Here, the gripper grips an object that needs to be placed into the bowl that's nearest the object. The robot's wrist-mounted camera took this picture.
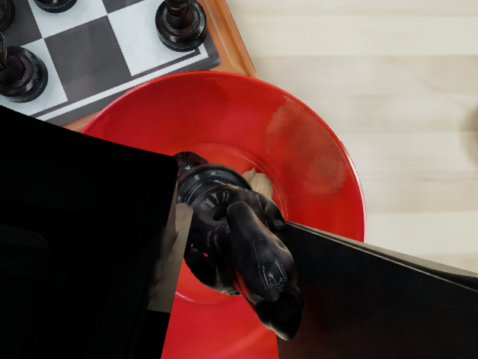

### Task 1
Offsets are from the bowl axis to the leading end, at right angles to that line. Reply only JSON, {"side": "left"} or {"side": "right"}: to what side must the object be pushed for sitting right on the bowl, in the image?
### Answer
{"side": "left"}

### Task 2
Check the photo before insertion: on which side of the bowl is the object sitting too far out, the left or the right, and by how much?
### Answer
The right, 0.8 mm

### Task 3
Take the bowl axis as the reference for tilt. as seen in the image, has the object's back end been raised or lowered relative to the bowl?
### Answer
it's been lowered.

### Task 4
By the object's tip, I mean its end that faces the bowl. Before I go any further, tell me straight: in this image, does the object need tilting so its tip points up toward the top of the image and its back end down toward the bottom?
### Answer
No

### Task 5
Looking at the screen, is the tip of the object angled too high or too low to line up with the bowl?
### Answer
Too high

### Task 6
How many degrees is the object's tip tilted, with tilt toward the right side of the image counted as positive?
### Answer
-6°

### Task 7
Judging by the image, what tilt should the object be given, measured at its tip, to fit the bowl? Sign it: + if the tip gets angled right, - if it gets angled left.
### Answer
6°

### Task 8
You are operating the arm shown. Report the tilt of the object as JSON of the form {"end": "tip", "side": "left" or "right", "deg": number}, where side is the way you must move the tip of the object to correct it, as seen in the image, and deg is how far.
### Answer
{"end": "tip", "side": "right", "deg": 6}

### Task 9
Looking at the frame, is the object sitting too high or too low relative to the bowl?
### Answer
Too high
